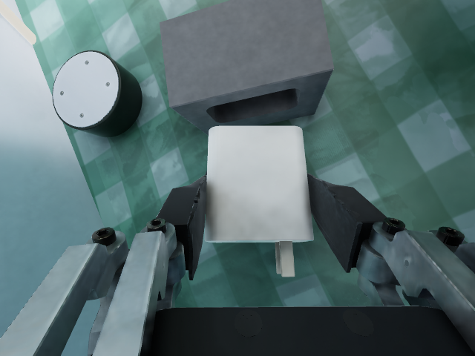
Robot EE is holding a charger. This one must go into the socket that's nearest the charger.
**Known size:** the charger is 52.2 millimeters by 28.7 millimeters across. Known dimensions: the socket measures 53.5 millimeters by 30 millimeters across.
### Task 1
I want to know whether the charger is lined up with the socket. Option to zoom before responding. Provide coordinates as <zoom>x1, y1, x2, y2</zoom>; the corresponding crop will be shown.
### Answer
<zoom>140, 30, 400, 290</zoom>
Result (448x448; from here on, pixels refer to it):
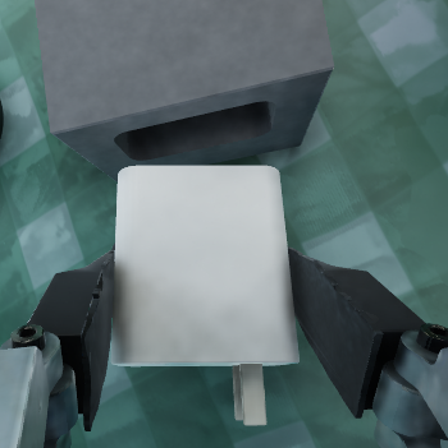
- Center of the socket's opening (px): [195, 134]
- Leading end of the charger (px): [196, 186]
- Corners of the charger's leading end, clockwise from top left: [115, 164], [284, 164], [262, 204], [124, 204]
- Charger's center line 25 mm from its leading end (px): [198, 255]
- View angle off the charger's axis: 62°
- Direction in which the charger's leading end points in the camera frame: [-0.01, -0.95, 0.31]
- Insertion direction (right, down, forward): [-0.14, -0.99, 0.08]
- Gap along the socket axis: 18.1 mm
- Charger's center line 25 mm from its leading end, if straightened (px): [207, 258]
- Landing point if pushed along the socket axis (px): [188, 136]
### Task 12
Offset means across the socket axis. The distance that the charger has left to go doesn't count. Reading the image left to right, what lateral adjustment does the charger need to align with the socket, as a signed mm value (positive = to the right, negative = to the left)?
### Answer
+2.3 mm
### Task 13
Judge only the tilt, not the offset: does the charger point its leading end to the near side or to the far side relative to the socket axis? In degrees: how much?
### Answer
14° to the far side
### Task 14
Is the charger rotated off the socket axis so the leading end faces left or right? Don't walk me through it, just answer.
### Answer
Right
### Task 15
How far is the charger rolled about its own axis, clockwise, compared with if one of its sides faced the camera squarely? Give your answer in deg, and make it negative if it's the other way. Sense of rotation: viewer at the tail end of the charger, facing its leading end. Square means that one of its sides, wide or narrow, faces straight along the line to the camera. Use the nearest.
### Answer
+5
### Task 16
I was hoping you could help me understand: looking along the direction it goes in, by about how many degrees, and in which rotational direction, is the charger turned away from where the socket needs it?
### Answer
13° clockwise
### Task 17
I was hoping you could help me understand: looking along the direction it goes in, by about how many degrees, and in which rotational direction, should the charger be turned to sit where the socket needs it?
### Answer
13° counterclockwise
